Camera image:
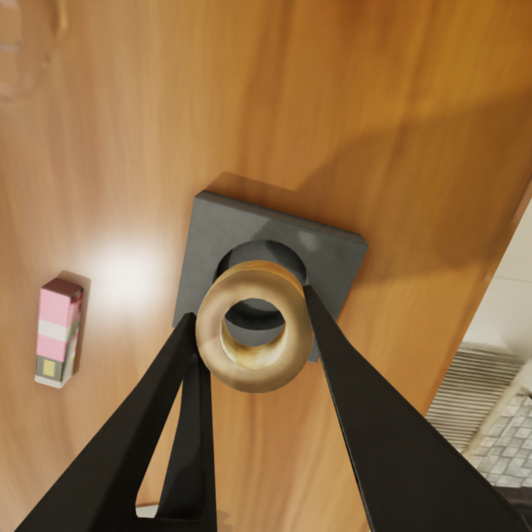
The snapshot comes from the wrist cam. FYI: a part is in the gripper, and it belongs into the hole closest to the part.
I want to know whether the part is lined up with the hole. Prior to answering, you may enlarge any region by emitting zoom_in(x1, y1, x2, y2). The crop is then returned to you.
zoom_in(140, 190, 390, 440)
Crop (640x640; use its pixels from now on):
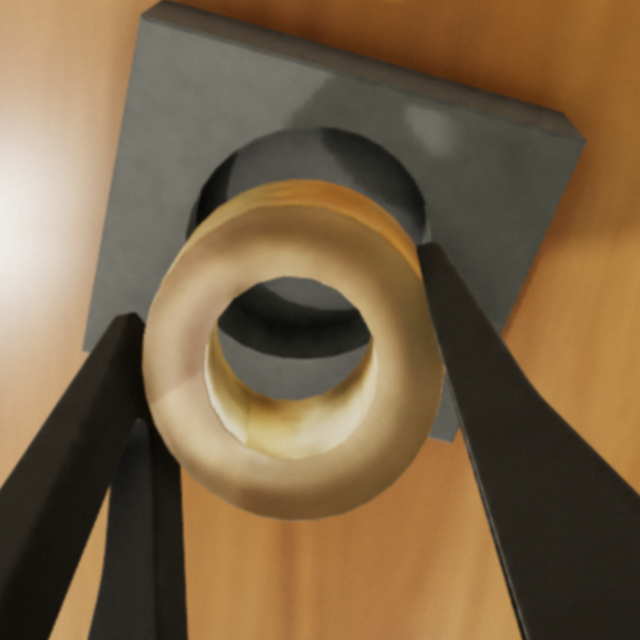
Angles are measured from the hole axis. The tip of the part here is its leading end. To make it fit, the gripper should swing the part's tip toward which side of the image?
Left
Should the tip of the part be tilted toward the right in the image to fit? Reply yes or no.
no
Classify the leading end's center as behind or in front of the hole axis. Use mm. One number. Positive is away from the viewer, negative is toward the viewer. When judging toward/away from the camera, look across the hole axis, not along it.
-2.7
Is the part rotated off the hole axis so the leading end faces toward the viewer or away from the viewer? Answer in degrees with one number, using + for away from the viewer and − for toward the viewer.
11
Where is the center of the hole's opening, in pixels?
x=306, y=250
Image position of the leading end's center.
x=293, y=323
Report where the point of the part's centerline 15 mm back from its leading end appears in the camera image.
x=280, y=363
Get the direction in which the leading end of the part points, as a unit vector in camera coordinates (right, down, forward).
[0.08, -0.20, 0.98]
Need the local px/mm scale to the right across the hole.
5.1
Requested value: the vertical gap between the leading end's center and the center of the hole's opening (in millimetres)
29.4 mm
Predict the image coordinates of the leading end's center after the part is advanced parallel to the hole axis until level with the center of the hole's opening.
x=304, y=238
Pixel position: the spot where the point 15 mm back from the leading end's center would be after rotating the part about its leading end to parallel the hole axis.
x=285, y=383
